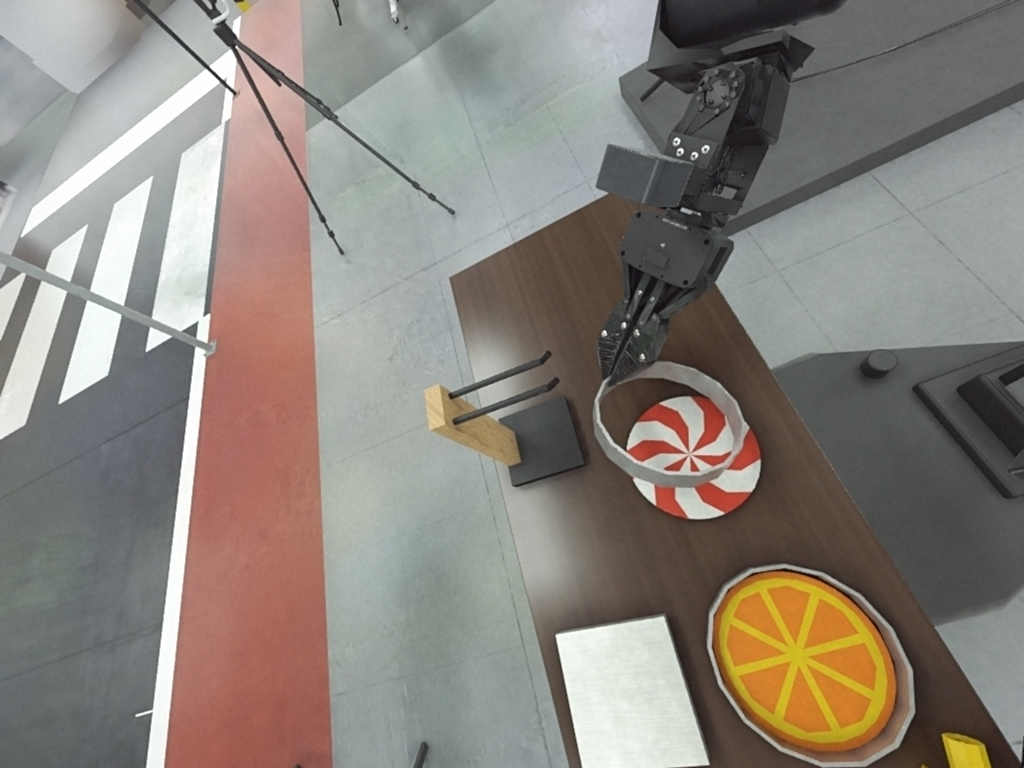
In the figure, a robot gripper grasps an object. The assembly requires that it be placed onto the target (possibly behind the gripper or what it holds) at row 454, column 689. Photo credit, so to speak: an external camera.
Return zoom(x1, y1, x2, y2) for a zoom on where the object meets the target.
zoom(490, 310, 770, 590)
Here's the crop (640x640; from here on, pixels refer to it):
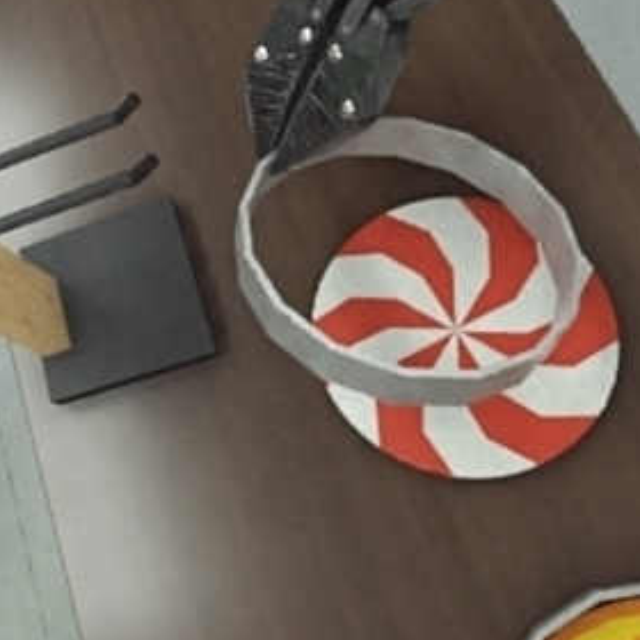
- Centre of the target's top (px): (456, 330)
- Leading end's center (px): (393, 264)
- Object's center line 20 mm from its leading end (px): (404, 237)
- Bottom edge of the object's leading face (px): (434, 409)
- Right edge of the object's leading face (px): (561, 278)
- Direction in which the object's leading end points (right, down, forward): [0.05, 0.67, 0.74]
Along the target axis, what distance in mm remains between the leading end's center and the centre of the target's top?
Hard to tell when looking along the axis: roughly 14 to 64 mm. A look from the side would help.
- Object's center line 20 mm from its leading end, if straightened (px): (390, 253)
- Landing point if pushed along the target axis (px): (399, 285)
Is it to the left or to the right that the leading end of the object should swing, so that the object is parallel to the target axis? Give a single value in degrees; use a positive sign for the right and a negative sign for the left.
18
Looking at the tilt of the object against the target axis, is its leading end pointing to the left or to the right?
Left
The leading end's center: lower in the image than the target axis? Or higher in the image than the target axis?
Higher
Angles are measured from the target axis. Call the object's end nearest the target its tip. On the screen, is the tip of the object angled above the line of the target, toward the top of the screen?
No
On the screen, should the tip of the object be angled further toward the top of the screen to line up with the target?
Yes
